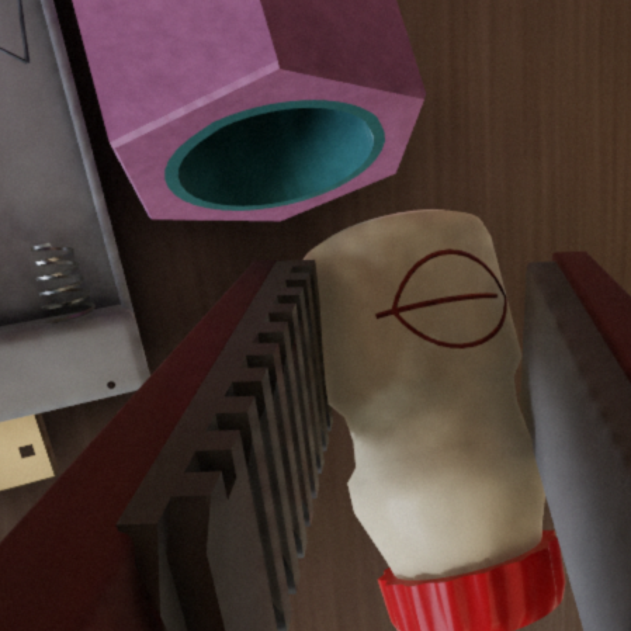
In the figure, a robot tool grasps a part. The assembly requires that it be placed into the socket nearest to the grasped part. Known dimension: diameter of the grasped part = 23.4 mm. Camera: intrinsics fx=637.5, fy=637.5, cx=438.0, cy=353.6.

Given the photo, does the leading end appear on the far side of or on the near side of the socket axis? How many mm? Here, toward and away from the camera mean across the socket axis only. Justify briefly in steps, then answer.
Leading end at (391, 240), socket at (280, 163)
Gap along the axis ≈ 14.1 mm
Pushed straight in, it lands at (359, 133)
Its miss has a component of 8.9 px to the near side
Scale that way ≈ 3.7 px/mm
Offset = 8.9 / 3.7 = 2.4 mm
Answer: 2.4 mm to the near side
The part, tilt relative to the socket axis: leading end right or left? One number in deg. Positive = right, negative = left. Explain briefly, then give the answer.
Leading end at (391, 240)
30 mm back along its center line: (451, 486)
If it were straight, that would be at (465, 482)
The difference has a component of 14.6 px left
At about 8.64 px/mm, that's 14.6 / 8.64 = 1.7 mm
Its back end leans asin(1.7 / 30) = 3° that way, so its leading end points right
Answer: 3
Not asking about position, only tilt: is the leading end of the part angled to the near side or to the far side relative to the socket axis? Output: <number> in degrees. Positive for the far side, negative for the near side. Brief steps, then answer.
If it were straight, the part would be seen about 74° from end-on
It's seen about 73° from end-on
Its back end leans 74 - 73 = 1° to the near side, so its leading end points to the far side
Answer: 1
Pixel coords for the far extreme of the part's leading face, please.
(393, 264)
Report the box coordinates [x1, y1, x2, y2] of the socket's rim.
[178, 108, 373, 205]
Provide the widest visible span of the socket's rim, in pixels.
199
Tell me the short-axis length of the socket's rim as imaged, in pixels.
90
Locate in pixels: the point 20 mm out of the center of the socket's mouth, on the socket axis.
(324, 314)
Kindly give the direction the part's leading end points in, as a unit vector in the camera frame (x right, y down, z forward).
[-0.24, -0.97, 0.11]
